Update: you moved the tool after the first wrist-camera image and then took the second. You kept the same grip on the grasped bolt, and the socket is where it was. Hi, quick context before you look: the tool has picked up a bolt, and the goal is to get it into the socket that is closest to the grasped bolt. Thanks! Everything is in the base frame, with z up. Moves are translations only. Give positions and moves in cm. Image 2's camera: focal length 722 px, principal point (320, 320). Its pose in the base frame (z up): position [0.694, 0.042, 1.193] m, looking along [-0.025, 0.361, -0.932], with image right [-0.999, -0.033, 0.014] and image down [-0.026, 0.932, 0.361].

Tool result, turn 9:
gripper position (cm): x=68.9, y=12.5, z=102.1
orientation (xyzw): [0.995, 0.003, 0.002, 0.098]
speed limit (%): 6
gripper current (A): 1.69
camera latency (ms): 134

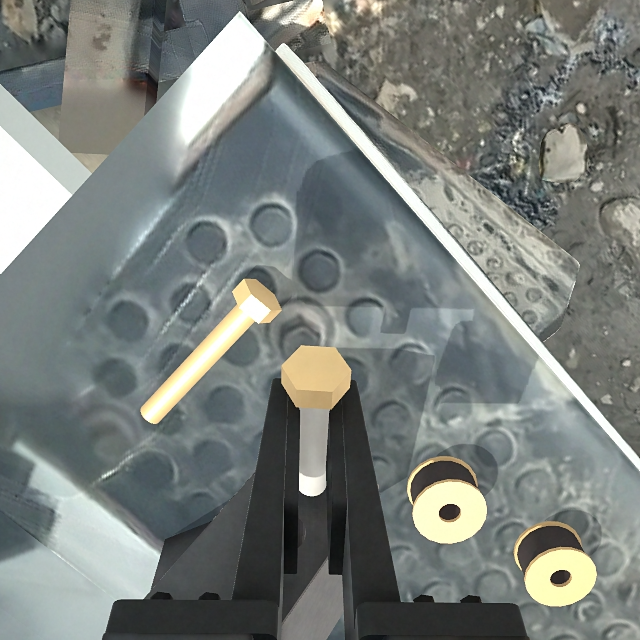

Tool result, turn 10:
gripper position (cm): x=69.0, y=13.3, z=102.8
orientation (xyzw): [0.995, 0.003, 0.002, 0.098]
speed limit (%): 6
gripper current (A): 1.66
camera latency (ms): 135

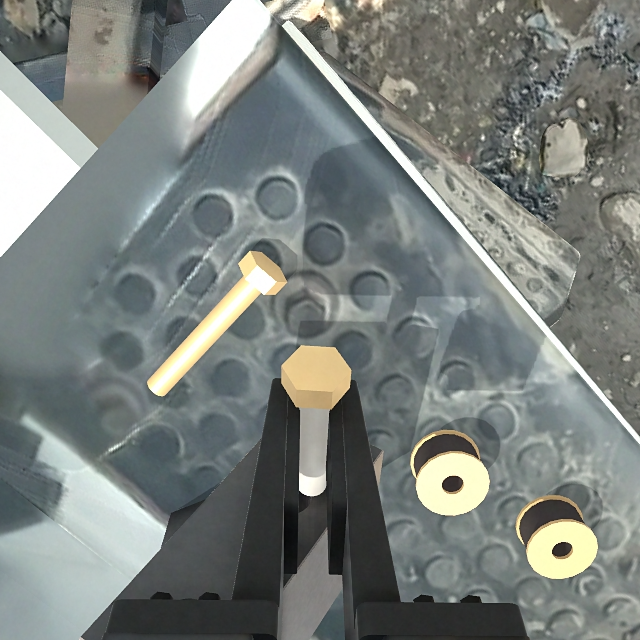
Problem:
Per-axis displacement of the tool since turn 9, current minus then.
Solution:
x=0.1, y=0.8, z=0.7

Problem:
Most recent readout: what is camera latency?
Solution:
135 ms

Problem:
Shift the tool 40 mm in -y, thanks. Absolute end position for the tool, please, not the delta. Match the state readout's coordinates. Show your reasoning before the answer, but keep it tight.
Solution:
Now at x=69.0, y=13.3, z=102.8
Move by x=0.0, y=-4.0, z=0.0
x: 69.0 + 0.0 = 69.0
y: 13.3 - 4.0 = 9.3
z: 102.8 + 0.0 = 102.8
=> x=69.0, y=9.3, z=102.8
